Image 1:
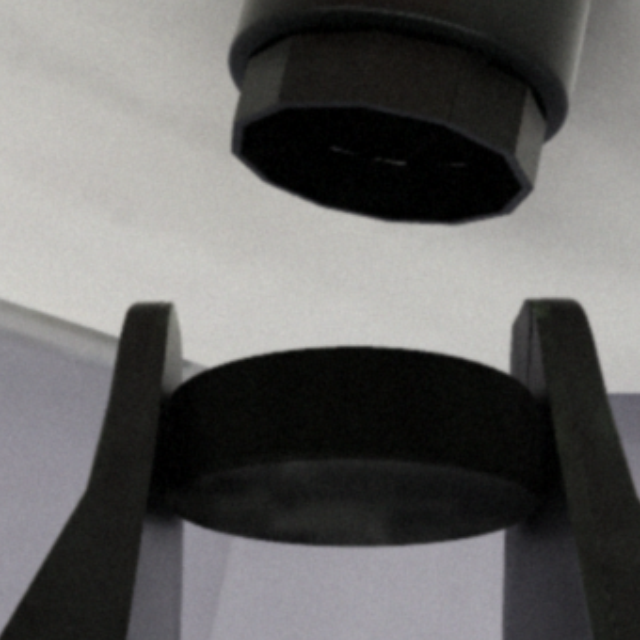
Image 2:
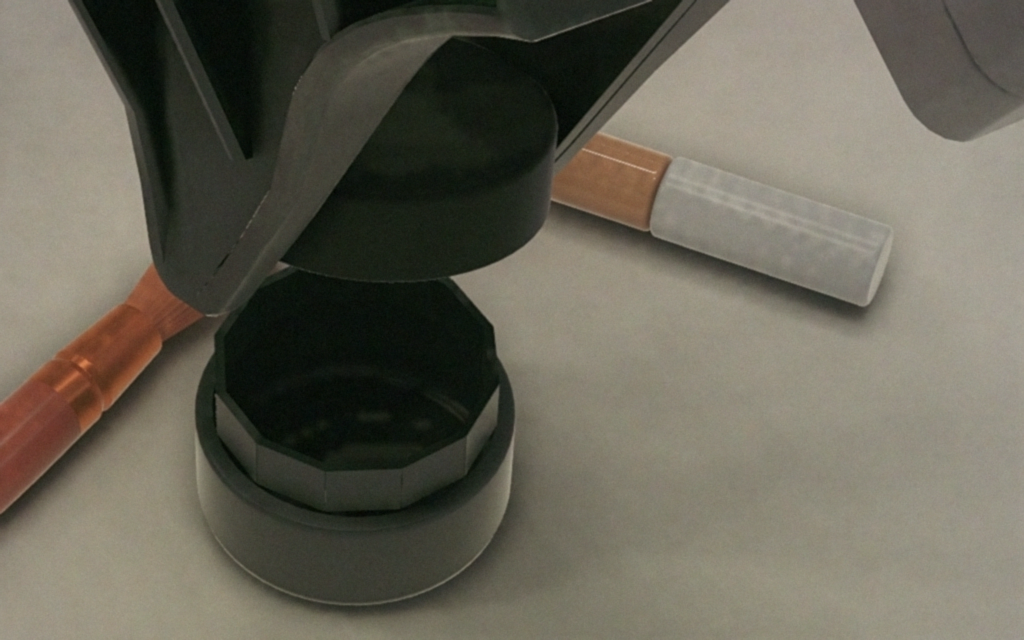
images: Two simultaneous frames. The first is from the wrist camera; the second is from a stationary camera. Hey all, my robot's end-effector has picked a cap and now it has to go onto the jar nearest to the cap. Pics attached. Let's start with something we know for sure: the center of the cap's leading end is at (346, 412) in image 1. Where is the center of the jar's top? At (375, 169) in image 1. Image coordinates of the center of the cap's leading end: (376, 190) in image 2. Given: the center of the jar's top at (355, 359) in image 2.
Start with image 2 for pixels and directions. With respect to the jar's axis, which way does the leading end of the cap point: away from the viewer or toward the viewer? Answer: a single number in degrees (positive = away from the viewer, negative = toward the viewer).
-16.2
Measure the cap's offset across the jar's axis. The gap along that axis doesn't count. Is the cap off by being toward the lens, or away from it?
Away from the lens, 2.0 mm.
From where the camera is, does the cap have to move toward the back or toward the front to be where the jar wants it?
front
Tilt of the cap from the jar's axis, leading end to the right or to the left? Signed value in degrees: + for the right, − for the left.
-2.0
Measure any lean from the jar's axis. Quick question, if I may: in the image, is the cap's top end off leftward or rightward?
It is off 2.0° rightward.
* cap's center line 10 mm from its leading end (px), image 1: (347, 486)
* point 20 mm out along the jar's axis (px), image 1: (345, 309)
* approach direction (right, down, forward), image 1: [0.23, -0.96, 0.14]
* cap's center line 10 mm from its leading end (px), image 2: (380, 127)
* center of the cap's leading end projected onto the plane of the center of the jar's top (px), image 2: (372, 348)
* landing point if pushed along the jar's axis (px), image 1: (398, 174)
